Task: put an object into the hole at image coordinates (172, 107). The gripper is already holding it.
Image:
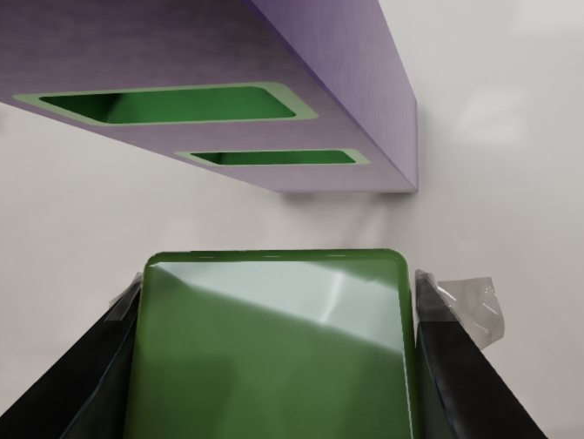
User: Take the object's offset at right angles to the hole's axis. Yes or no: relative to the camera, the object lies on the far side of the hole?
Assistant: No
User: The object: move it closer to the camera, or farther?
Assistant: Farther
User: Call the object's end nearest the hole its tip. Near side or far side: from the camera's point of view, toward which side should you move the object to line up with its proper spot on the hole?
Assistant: Far side
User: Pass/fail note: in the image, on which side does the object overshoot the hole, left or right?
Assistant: Right
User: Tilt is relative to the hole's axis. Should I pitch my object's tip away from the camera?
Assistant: No.
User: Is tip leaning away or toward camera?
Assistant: away
